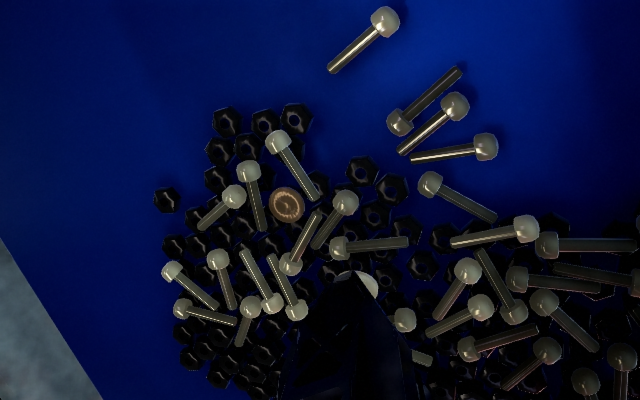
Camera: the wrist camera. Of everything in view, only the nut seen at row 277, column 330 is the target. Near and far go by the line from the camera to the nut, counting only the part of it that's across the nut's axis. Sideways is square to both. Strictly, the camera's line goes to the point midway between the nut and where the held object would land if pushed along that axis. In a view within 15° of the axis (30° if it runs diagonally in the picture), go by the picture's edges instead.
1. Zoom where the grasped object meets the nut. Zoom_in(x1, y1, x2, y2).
zoom_in(290, 210, 430, 350)
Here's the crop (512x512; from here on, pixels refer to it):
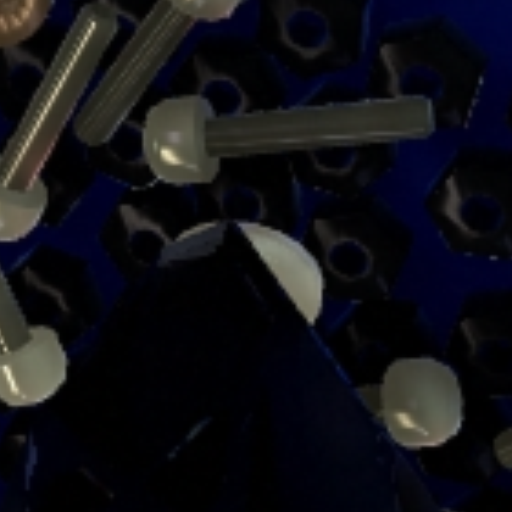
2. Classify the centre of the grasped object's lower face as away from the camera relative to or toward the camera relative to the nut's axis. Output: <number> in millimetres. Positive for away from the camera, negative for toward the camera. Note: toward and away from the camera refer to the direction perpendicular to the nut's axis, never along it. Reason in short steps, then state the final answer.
Leading end at x=242, y=276, nut at x=147, y=246
Gap along the axis ≈ 3.6 mm
Pushed straight on, it lands at x=256, y=250
Its miss has a component of 51.2 px toward the camera
Scale that way ≈ 11.02 px/mm
Offset = 51.2 / 11.02 = 4.6 mm
Answer: -4.6
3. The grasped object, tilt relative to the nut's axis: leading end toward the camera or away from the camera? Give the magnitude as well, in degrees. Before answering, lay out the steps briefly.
Leading end at x=242, y=276
10 mm back along its center line: x=222, y=387
If it were straight, that would be at x=203, y=352
The difference has a component of 24.9 px away from the camera
At about 11.71 px/mm, that's 24.9 / 11.71 = 2.1 mm
Its tail end leans asin(2.1 / 10) = 12° that way, so its leading end points toward the camera
Answer: 12 degrees toward
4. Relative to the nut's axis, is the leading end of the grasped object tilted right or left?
Left
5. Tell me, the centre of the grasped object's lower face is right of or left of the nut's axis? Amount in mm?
7.1 mm right
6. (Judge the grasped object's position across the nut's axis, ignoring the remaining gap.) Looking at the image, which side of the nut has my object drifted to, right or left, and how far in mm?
Right, 7.1 mm
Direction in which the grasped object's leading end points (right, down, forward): [0.19, -0.64, 0.74]
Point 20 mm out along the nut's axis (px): x=53, y=398
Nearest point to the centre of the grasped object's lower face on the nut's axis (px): x=132, y=271
